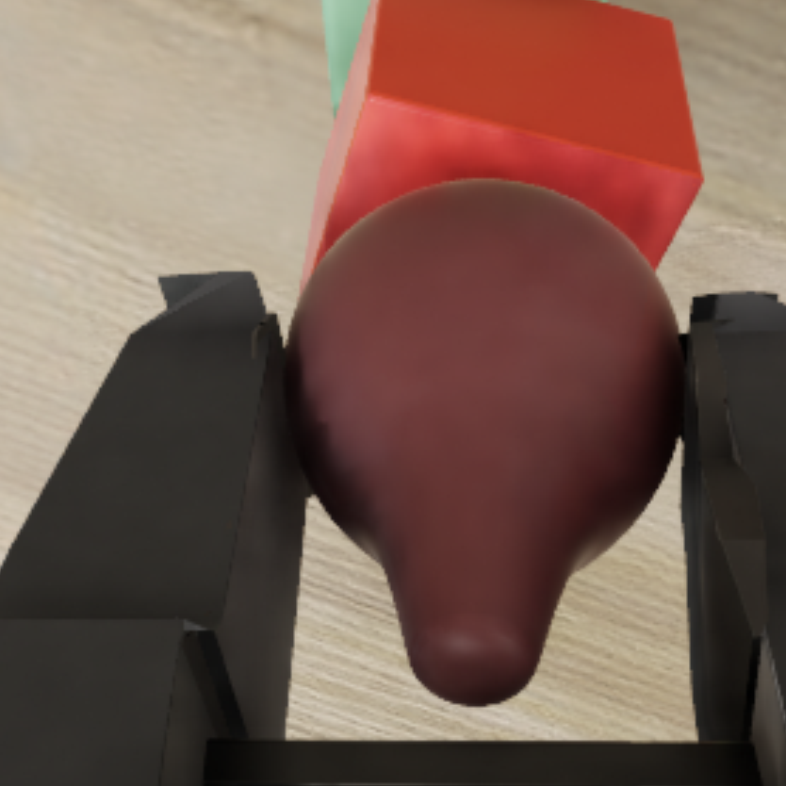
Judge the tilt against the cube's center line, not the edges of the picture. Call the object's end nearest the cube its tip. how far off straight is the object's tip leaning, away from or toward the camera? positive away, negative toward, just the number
+3°
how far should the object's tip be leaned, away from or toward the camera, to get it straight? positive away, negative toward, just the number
-3°
